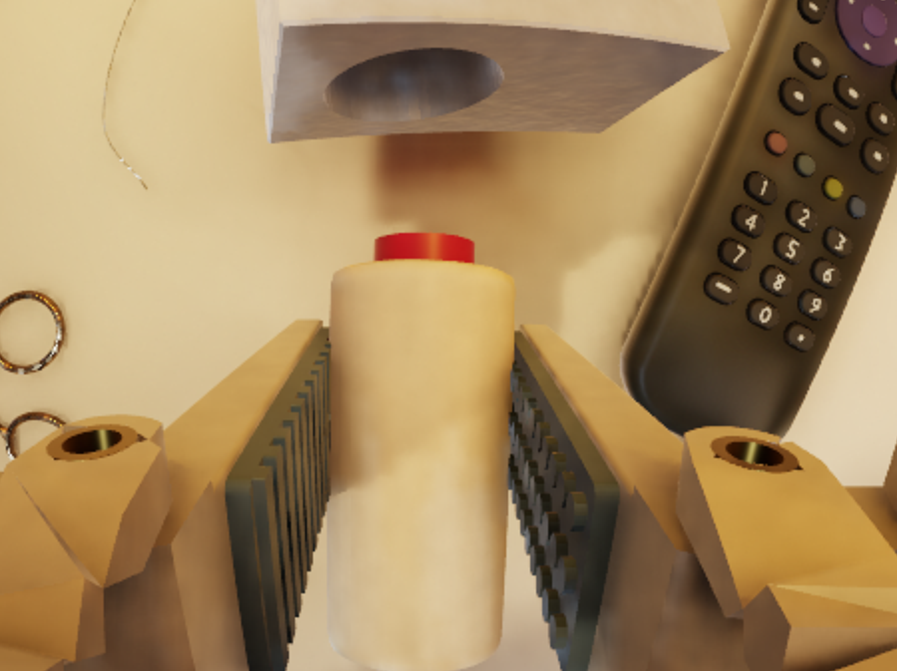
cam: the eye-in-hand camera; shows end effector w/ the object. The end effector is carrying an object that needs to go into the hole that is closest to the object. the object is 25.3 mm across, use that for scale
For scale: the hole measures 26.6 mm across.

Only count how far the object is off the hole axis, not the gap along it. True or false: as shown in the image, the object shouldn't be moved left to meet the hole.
True
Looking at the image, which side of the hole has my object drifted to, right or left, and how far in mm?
Left, 1.7 mm
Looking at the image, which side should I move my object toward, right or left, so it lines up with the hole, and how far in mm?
Right, 1.7 mm
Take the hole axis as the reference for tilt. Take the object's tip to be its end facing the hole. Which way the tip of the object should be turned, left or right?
It should be turned to the left.
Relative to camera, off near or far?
Near
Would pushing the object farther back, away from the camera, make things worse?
No
